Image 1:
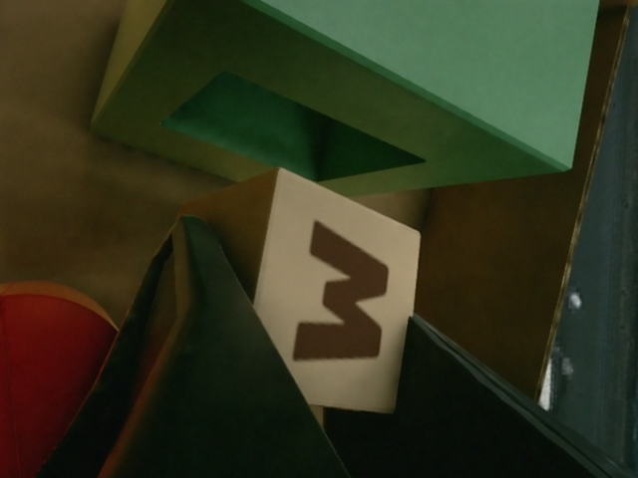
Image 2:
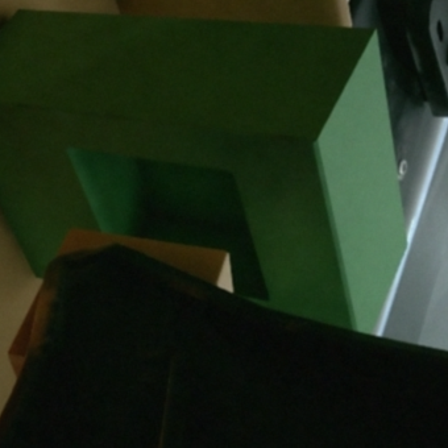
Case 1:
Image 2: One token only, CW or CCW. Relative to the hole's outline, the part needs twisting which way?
CCW
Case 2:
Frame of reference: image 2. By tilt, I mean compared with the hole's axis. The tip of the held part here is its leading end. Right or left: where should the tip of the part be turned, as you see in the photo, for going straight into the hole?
right
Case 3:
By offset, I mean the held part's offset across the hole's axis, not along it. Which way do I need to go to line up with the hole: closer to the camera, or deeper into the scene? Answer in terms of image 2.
Closer to the camera.
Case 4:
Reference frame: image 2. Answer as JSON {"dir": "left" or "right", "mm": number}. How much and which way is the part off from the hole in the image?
{"dir": "right", "mm": 5}
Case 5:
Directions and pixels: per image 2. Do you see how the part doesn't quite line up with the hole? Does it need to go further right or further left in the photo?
It needs to go further left.
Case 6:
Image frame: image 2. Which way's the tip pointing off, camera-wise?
Away from the camera.
